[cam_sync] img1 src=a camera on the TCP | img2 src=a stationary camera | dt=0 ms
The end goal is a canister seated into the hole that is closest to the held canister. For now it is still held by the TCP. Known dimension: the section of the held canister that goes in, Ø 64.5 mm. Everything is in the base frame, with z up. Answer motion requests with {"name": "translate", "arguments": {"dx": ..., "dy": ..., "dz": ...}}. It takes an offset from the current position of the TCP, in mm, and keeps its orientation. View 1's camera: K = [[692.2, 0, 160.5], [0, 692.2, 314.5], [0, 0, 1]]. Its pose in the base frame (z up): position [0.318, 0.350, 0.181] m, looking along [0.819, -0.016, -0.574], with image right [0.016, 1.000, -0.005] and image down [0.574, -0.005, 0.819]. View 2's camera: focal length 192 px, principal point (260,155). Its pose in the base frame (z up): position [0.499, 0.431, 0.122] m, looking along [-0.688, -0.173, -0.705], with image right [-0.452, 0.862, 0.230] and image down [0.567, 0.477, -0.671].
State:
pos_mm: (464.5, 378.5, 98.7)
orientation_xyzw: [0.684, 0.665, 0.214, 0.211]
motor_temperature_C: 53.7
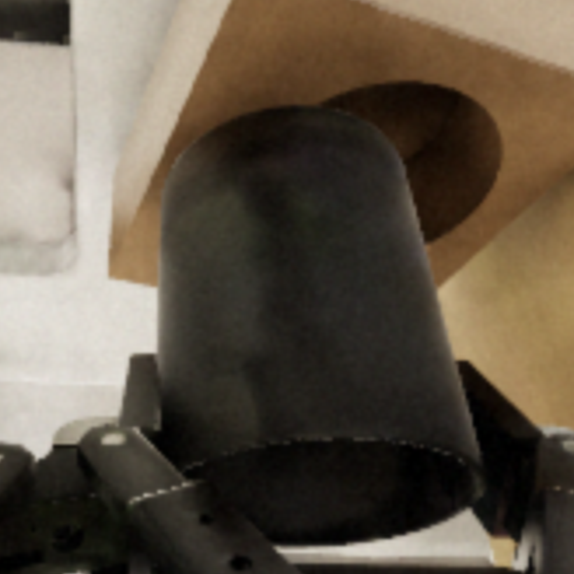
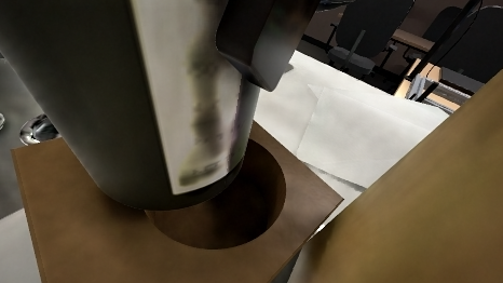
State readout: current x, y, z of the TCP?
(464.5, 378.5, 98.7)
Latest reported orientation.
[0.684, 0.665, 0.214, 0.211]
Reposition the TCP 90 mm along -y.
{"name": "translate", "arguments": {"dx": 0.0, "dy": -90.0, "dz": 0.0}}
